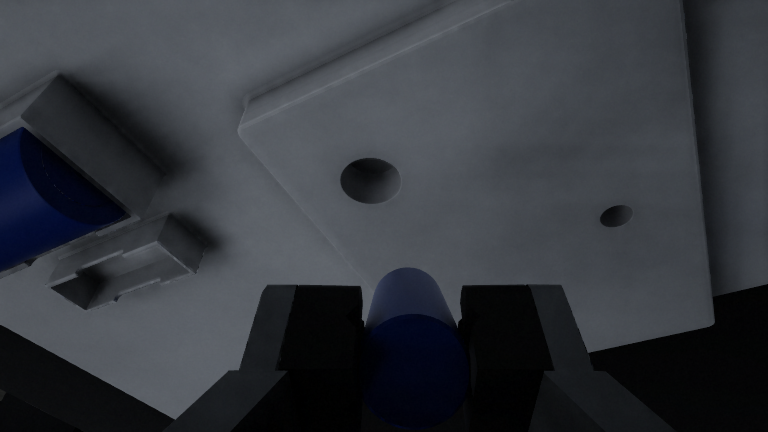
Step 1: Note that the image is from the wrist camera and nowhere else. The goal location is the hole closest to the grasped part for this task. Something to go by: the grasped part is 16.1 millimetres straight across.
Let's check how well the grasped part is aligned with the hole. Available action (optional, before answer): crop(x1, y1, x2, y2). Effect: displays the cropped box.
crop(150, 12, 570, 432)
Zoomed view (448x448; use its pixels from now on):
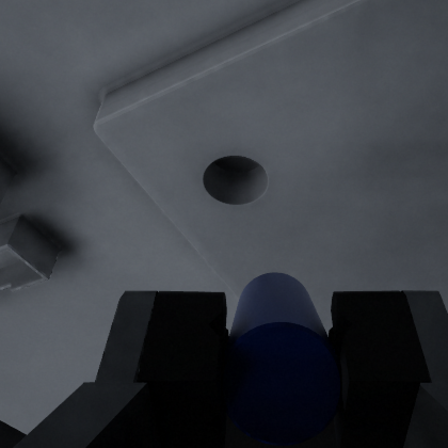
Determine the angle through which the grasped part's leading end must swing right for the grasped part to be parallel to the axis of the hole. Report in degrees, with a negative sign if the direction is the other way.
-1
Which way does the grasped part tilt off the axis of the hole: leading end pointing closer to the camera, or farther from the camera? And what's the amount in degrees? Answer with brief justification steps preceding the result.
If it were straight, the grasped part would be seen about 54° from end-on
It's seen about 11° from end-on
Its rear end leans 54 - 11 = 43° closer to the camera, so its leading end points farther from the camera
Answer: farther, 43°
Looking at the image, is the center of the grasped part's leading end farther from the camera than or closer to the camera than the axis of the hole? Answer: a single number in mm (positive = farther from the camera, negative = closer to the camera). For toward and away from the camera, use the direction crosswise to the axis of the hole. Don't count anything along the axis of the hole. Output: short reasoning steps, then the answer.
Leading end at (274, 308), hole at (235, 181)
Gap along the axis ≈ 37.0 mm
Pushed straight in, it lands at (272, 194)
Its miss has a component of 11.9 px farther from the camera
Scale that way ≈ 2.83 px/mm
Offset = 11.9 / 2.83 = 4.2 mm
Answer: +4.2
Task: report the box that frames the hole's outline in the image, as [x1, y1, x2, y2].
[203, 156, 267, 204]
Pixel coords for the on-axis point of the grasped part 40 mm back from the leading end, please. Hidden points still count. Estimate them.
(279, 364)
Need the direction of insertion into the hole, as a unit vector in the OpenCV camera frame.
[0.02, -0.71, 0.71]
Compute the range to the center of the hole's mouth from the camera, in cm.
14.2 cm
